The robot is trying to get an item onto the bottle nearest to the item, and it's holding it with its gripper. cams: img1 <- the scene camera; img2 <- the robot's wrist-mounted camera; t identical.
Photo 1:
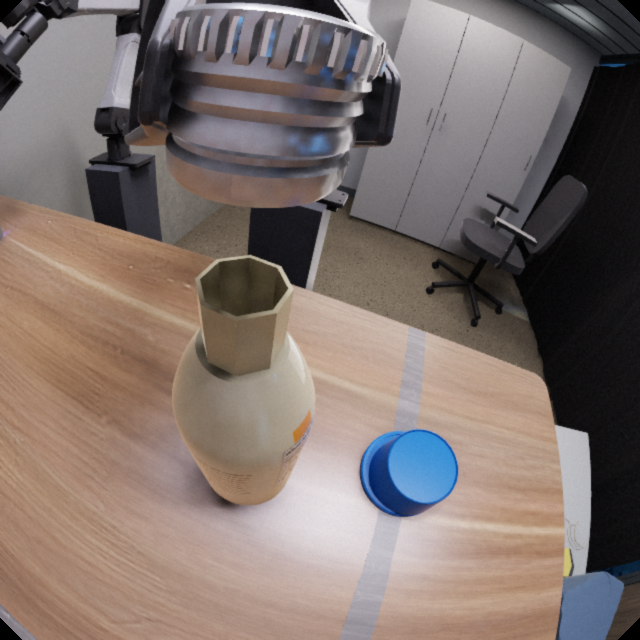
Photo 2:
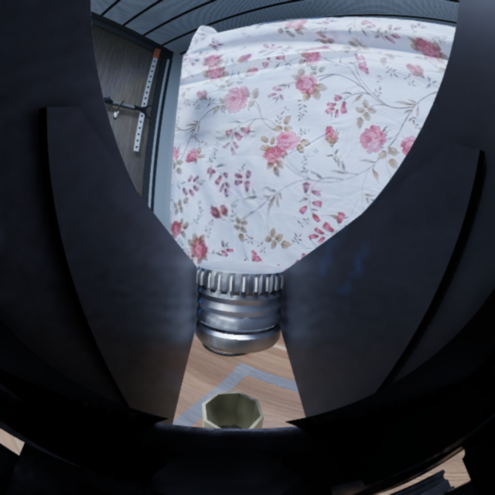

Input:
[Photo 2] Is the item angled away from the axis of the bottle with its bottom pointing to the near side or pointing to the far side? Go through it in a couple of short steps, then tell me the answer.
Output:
If it were straight, the item would be seen about 60° from end-on
It's seen about 67° from end-on
Its top leans 67 - 60 = 7° to the far side, so its bottom points to the near side
Answer: Near side
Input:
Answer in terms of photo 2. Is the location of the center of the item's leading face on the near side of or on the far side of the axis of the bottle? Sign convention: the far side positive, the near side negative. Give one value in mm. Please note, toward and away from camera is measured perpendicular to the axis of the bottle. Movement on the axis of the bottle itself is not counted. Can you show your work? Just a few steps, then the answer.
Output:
Photo 2: bottom at x=237, y=335, bottle at x=232, y=410
Photo 1: bottom at x=255, y=164, bottle at x=243, y=283
Let g be the gap along the axis, d the offset away from photo 2's camera, and s the offset to the right in photo 2
s ≈ -0.2 mm
In photo 2 it looks 29.8 mm out along the axis: 0.68 g + 0.73 d = 29.8
In photo 1 it looks 22.9 mm out along the axis: 0.76 g - 0.65 d - 0.04 s = 22.9
Solving: g = 36.2 mm, d = 7.1 mm
Answer: 7.1
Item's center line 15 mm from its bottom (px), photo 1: x=268, y=89
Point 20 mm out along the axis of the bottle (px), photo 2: x=234, y=378
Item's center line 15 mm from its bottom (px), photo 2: x=239, y=300
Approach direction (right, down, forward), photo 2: [-0.08, 0.98, 0.17]
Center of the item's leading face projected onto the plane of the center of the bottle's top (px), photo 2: x=232, y=399
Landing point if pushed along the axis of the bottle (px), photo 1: x=245, y=301
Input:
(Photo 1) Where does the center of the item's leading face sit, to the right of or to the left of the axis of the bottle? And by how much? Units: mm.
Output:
Right, 0.7 mm
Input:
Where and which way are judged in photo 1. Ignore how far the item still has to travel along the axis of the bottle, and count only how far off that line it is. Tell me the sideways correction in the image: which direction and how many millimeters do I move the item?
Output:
Left, 0.7 mm
